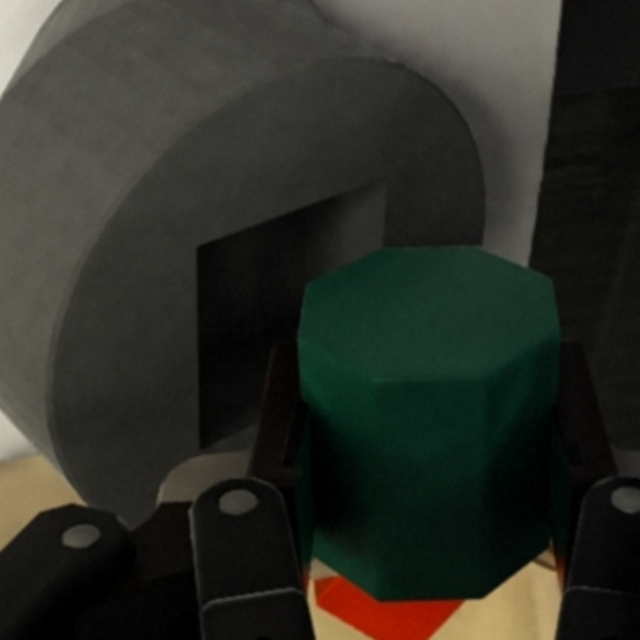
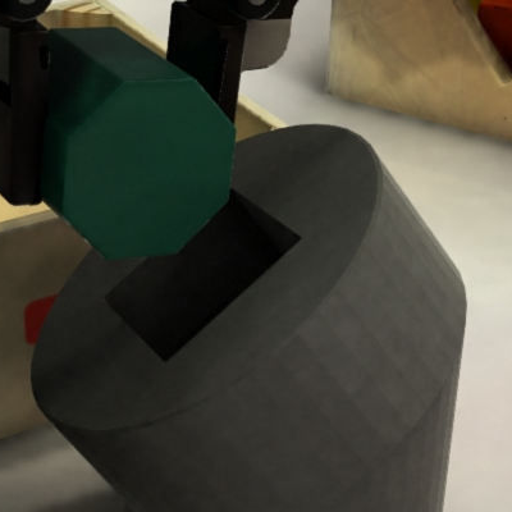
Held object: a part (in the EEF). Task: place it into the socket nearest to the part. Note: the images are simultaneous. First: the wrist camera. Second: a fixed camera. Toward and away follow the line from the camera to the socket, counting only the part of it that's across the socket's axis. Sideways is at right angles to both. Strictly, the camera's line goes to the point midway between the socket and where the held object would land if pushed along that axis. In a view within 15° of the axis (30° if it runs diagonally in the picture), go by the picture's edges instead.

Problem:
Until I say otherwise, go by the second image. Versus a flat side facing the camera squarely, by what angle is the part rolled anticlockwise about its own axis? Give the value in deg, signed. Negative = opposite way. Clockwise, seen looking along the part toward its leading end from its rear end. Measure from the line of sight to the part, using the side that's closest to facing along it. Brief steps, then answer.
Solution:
Across its leading end, its midline runs from (132, 225) to (193, 164)
Square to the camera, that would run from (130, 224) to (195, 166)
So it's rolled about 5° anticlockwise
Final answer: 5

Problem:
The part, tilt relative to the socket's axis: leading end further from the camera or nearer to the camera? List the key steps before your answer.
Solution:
If it were straight, the part would be seen about 64° from end-on
It's seen about 58° from end-on
Its rear end leans 64 - 58 = 6° nearer to the camera, so its leading end points further from the camera
Final answer: further

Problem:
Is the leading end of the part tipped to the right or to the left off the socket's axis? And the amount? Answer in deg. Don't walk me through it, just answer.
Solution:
3 deg right

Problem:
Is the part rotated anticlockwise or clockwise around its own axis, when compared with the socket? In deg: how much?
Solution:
1 deg anticlockwise
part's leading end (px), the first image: (346, 372)
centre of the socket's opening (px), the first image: (293, 313)
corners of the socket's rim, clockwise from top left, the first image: (194, 245), (387, 176), (374, 368), (199, 450)
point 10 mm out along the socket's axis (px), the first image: (329, 340)
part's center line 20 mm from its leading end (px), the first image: (436, 422)
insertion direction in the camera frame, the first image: [-0.66, -0.44, 0.61]
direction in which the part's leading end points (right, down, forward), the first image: [-0.71, -0.32, 0.62]
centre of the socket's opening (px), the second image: (198, 269)
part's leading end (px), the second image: (163, 195)
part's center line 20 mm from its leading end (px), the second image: (107, 134)
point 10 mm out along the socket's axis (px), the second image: (172, 237)
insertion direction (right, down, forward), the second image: [0.56, 0.67, 0.49]
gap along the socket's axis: 19.7 mm
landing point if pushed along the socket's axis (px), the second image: (213, 258)
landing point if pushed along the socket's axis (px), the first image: (274, 315)
